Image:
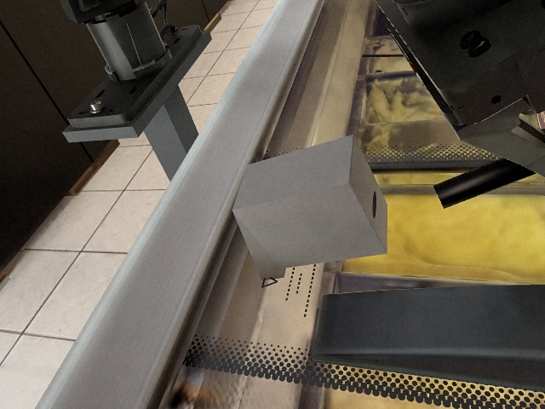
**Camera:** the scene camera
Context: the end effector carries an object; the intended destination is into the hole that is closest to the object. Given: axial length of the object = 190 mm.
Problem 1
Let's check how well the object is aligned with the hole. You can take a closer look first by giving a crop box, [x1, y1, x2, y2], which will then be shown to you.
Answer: [345, 100, 545, 300]
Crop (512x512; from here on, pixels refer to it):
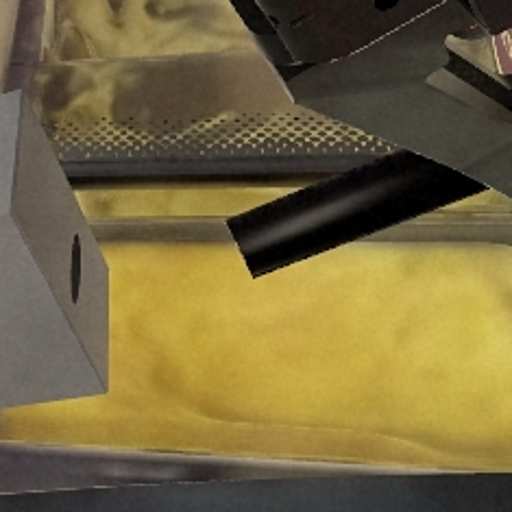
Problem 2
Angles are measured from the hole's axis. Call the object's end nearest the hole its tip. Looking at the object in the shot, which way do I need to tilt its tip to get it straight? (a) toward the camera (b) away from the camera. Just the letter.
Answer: b
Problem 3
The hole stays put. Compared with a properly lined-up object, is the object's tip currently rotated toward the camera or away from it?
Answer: The tip is rotated 8.1° toward the camera.
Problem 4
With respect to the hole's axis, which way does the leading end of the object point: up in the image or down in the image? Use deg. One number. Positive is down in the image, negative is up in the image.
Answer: +11.0
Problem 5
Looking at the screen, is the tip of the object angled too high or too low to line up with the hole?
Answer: Too low
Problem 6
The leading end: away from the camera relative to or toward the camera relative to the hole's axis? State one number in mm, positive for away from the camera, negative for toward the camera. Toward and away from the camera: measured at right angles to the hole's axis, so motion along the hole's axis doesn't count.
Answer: +2.6
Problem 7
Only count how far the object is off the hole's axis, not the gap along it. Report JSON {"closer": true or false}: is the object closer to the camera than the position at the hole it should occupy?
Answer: {"closer": false}
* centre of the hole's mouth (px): (75, 268)
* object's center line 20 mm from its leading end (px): (351, 204)
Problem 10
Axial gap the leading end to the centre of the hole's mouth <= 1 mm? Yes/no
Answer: no
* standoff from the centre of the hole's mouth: 29.1 mm
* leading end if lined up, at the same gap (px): (233, 236)
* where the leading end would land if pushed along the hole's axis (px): (81, 279)
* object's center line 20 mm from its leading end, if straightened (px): (359, 224)
